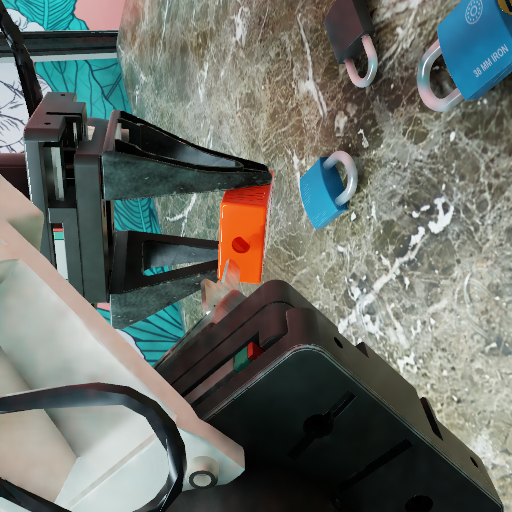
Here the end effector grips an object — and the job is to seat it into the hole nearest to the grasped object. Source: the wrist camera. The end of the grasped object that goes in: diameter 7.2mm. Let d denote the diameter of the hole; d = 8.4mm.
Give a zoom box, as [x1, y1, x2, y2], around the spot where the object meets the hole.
[200, 210, 310, 320]
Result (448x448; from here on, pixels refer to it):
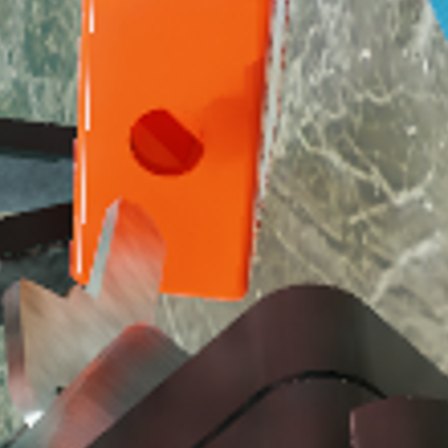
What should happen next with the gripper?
Tilt the object's rear end 7.7° away from the camera, pivoting on its leading end. Shift the object 0.8 mm right and 3.3 mm towards the camera. Then push it straight in.
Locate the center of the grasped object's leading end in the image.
[139, 217]
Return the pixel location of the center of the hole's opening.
[167, 142]
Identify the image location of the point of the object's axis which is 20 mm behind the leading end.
[122, 294]
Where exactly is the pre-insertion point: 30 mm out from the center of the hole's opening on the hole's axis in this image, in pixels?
[130, 283]
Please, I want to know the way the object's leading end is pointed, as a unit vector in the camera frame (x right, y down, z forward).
[0.05, -0.36, 0.93]
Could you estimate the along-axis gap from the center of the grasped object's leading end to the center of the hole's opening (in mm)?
11.5 mm
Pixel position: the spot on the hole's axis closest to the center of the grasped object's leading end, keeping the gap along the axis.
[153, 193]
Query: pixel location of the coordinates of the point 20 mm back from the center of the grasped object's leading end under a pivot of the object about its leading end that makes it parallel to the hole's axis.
[112, 317]
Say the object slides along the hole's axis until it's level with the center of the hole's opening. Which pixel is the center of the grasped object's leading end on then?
[152, 166]
